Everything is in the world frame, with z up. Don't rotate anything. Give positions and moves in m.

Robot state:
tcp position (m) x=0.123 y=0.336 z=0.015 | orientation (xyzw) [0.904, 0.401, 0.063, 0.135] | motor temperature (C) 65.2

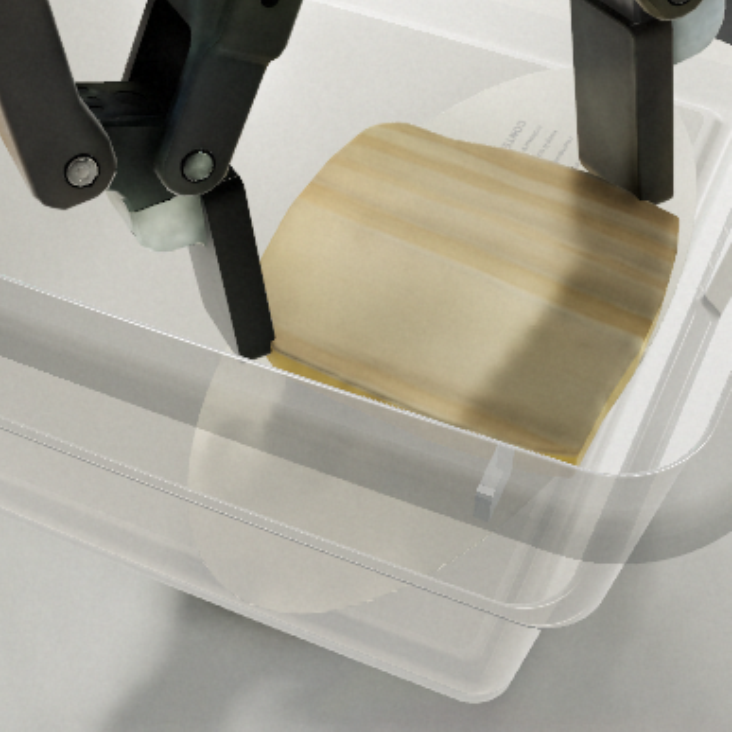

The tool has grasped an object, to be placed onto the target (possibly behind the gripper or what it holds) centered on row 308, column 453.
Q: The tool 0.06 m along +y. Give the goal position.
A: x=0.123 y=0.396 z=0.015
